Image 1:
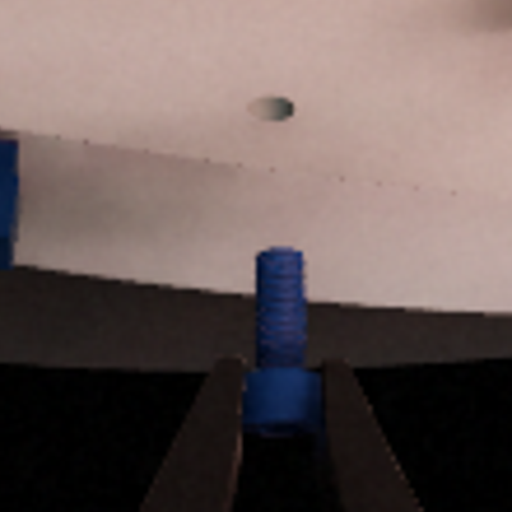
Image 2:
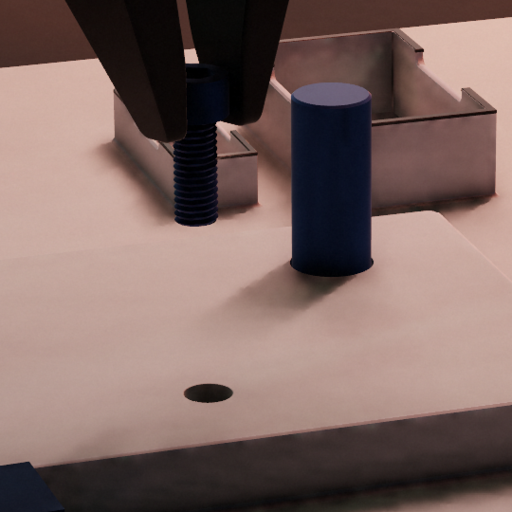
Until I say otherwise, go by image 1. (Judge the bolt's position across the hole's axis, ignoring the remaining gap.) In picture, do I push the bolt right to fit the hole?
No

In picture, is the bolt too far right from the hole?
Yes

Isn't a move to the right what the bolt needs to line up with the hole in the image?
No

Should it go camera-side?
No.
